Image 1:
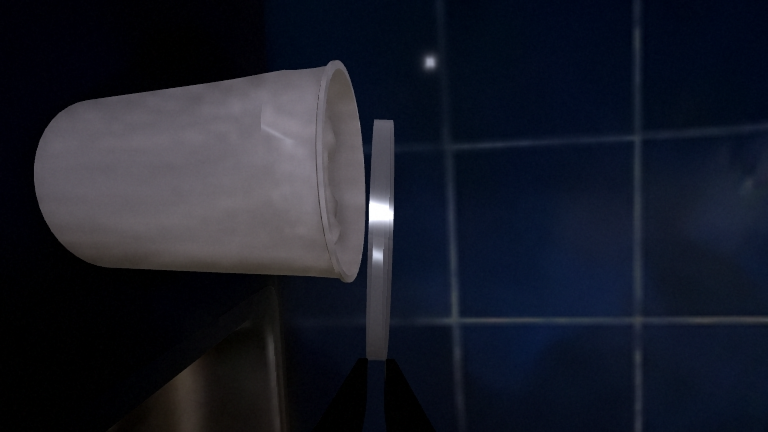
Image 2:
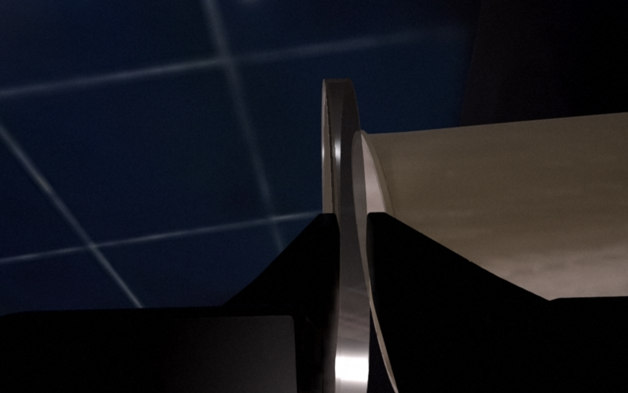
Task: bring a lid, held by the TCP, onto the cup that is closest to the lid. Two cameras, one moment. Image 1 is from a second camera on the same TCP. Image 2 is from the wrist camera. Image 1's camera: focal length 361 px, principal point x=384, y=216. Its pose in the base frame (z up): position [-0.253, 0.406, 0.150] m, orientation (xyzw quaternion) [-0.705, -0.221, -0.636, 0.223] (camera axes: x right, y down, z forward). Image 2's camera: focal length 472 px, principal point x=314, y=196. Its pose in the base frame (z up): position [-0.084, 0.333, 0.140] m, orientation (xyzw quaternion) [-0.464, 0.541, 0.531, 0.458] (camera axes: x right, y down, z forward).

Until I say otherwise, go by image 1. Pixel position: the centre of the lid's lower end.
x=371, y=237

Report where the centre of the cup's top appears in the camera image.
x=349, y=174

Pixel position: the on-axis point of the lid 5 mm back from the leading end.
x=381, y=237

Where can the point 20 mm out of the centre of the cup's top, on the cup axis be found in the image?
x=387, y=173

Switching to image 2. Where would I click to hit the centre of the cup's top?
x=374, y=260

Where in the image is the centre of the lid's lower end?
x=350, y=240

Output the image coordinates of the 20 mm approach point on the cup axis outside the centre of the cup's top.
x=328, y=267

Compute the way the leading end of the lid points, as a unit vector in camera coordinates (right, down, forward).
[1.00, -0.03, 0.00]

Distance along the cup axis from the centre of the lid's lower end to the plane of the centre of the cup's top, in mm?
11.5 mm

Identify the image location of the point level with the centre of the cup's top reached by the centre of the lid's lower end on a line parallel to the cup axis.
x=381, y=235

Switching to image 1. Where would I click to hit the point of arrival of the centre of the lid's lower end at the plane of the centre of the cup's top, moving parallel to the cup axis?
x=349, y=238

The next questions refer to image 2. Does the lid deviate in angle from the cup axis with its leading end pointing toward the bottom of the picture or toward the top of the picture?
down

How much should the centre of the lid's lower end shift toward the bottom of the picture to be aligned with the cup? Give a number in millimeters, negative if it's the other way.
9.2

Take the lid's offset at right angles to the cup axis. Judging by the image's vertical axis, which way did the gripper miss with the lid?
Up

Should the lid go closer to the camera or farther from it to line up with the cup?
Farther

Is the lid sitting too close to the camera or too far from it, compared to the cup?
Too close

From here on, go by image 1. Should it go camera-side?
No.

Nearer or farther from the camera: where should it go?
farther
